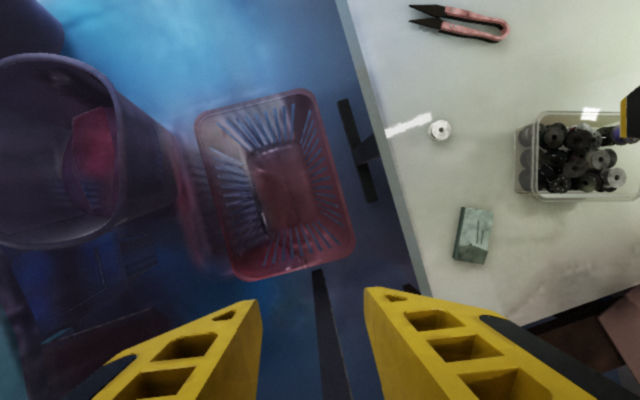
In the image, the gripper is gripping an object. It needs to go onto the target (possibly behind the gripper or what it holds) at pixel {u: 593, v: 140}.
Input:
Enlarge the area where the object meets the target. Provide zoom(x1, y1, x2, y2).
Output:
zoom(530, 60, 640, 170)
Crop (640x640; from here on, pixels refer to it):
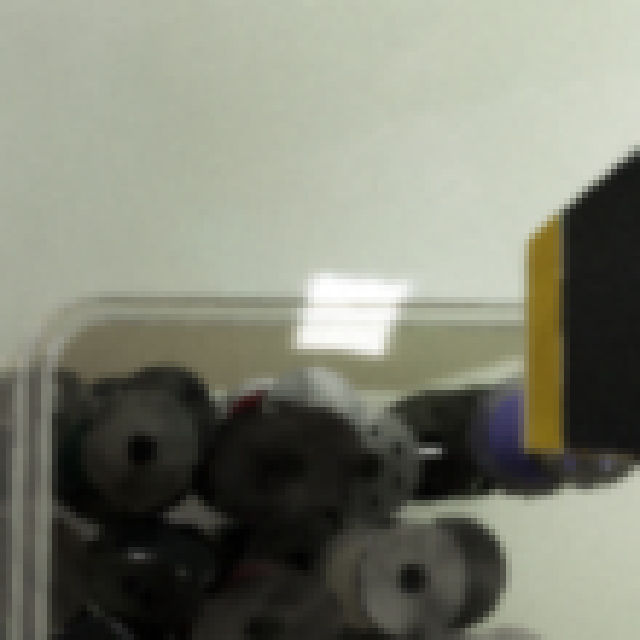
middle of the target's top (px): (369, 466)
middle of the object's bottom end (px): (531, 435)
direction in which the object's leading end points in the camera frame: [0.02, -0.03, 1.00]
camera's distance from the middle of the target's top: 42.1 cm
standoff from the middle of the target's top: 29.7 mm
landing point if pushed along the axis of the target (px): (343, 468)
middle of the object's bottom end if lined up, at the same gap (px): (560, 432)
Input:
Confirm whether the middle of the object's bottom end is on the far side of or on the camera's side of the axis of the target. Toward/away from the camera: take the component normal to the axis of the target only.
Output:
camera's side
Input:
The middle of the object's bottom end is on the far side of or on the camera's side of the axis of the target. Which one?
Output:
camera's side
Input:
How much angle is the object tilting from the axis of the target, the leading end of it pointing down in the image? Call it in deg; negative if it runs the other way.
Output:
1
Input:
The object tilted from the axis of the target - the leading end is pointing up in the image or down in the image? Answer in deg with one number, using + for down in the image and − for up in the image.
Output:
1
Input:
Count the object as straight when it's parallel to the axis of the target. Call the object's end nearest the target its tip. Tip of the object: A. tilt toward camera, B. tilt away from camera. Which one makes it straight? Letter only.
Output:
A
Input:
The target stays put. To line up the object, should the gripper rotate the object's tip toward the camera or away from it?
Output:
Rotate the tip 4° toward the camera.
